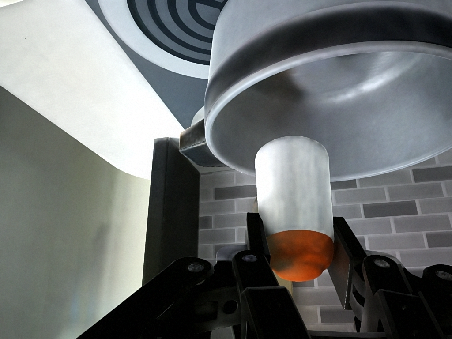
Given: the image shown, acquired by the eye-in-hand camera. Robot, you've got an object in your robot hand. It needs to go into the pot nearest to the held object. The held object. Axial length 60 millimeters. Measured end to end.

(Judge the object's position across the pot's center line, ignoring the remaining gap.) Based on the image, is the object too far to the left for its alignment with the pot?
Yes
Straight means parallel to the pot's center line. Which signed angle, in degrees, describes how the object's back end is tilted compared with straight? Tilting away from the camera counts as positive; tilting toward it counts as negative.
-12°
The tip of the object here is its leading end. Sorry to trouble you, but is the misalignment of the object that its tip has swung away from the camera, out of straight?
Yes
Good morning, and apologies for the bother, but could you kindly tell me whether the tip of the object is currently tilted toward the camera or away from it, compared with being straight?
Away
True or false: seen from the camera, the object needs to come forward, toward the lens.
True
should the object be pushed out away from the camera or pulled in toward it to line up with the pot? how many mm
pulled in toward the camera, 4 mm
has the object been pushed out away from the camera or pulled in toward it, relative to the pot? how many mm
pushed out away from the camera, 4 mm
